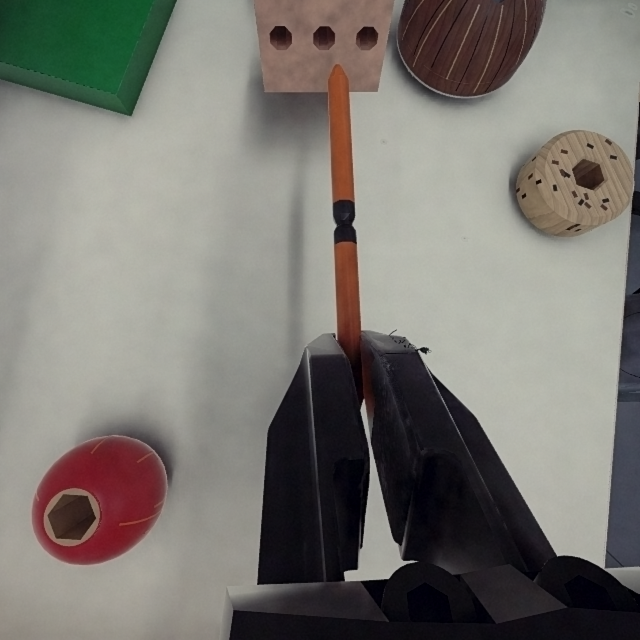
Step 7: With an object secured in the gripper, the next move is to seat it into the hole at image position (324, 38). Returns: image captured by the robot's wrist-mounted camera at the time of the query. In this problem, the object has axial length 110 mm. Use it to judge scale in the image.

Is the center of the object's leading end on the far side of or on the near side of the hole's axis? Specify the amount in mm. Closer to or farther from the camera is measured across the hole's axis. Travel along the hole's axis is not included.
Near side, 5.0 mm

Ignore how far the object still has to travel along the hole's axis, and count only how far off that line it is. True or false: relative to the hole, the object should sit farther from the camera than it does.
True

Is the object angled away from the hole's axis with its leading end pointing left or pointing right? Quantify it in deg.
Right, 2°

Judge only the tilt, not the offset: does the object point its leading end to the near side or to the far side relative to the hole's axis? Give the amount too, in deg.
Near side, 10°

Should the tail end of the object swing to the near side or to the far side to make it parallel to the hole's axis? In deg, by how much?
Near side, 10°

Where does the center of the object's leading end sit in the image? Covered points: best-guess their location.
(337, 67)

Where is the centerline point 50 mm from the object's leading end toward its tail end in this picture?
(343, 209)

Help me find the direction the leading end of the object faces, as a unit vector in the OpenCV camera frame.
[-0.03, -0.98, 0.19]

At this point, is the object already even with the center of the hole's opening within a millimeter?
No

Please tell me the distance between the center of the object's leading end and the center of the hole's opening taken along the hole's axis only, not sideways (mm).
23.9 mm

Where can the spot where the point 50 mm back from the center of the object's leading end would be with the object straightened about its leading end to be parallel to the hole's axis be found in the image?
(348, 190)

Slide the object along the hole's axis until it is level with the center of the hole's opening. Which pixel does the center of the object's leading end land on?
(333, 21)
